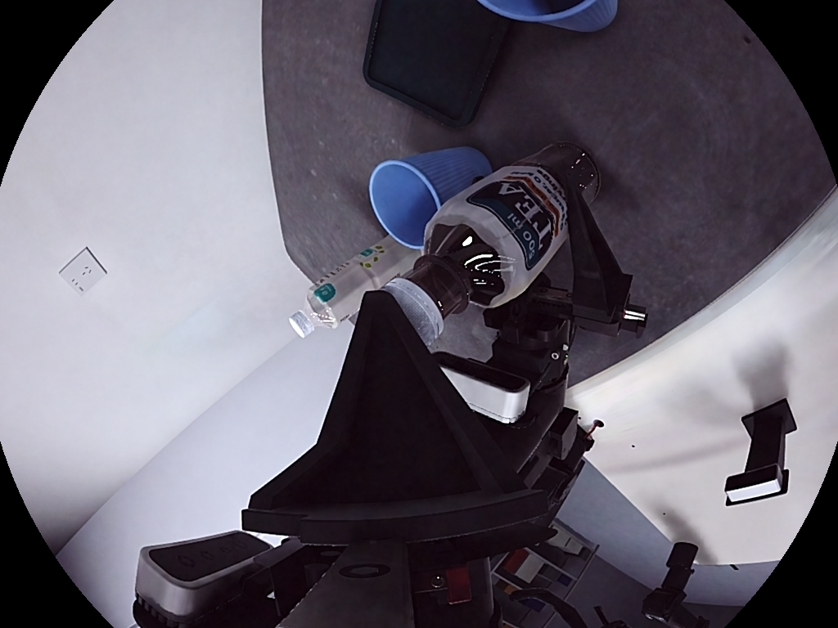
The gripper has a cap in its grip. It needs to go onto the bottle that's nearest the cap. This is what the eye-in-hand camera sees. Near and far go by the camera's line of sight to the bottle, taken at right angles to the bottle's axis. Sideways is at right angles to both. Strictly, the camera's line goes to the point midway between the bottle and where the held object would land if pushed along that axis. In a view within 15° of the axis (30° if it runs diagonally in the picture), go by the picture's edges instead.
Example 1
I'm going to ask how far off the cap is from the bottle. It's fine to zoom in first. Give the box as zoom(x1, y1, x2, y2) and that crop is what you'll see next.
zoom(360, 240, 460, 340)
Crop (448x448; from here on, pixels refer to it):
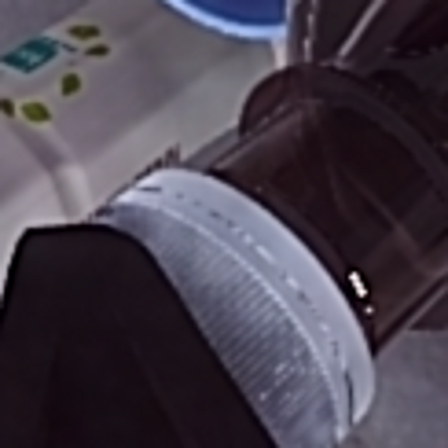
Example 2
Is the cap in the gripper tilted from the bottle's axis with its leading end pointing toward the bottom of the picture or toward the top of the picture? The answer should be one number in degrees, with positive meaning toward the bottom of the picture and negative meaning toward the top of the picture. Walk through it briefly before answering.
Leading end at (249, 300)
10 mm back along its center line: (176, 367)
If it were straight, that would be at (177, 364)
The difference has a component of 2.3 px toward the bottom of the picture
At about 11.11 px/mm, that's 2.3 / 11.11 = 0.2 mm
Its rear end leans asin(0.2 / 10) = 1° that way, so its leading end points toward the top of the picture
Answer: -1
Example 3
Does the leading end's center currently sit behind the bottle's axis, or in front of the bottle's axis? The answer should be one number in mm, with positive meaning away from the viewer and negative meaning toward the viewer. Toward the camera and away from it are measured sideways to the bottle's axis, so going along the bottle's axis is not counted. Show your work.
Leading end at (249, 300), bottle at (269, 281)
Gap along the axis ≈ 2.9 mm
Pushed straight on, it lands at (269, 282)
Its miss has a component of 0.6 px away from the viewer
Scale that way ≈ 5.43 px/mm
Offset = 0.6 / 5.43 = 0.1 mm
Answer: 0.1
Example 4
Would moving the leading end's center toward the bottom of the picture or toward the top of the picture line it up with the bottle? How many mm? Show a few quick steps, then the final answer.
Leading end at (249, 300), bottle at (269, 281)
Gap along the axis ≈ 2.9 mm
Pushed straight on, it lands at (269, 282)
Its miss has a component of 1.0 px toward the bottom of the picture
Scale that way ≈ 10.6 px/mm
Offset = 1.0 / 10.6 = 0.1 mm
Answer: Up, 0.1 mm
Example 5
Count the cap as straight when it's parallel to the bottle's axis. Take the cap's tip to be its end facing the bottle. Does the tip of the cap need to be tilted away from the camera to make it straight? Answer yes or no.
yes
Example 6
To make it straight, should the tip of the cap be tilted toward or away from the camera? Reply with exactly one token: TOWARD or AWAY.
AWAY
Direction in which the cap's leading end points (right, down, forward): [0.66, -0.62, 0.43]
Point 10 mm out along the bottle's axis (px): (198, 344)
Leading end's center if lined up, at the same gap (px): (249, 299)
